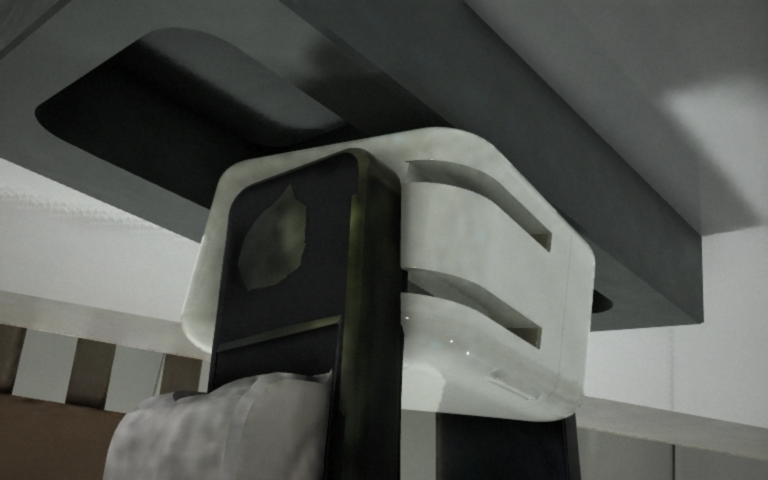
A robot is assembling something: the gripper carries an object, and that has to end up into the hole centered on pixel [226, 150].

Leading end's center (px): x=414, y=201
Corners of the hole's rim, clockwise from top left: x=17, y=119, x=182, y=9, x=435, y=181, x=250, y=229
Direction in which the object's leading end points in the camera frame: [0.18, -0.93, 0.33]
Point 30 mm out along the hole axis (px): x=178, y=338
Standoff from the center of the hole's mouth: 4.4 mm
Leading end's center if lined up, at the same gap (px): x=219, y=175
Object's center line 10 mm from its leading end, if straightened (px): x=405, y=263
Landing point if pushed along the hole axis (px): x=417, y=175
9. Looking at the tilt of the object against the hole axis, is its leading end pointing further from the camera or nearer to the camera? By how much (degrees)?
2° nearer
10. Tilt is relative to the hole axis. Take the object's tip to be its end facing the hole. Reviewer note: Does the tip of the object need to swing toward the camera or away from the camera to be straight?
The tip needs to swing 2° away from the camera.
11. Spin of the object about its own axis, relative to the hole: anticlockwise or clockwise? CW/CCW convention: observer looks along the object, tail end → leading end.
Clockwise
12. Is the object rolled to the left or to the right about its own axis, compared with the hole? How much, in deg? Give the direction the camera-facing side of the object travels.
7° right
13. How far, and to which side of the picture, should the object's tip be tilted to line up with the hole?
2° to the left
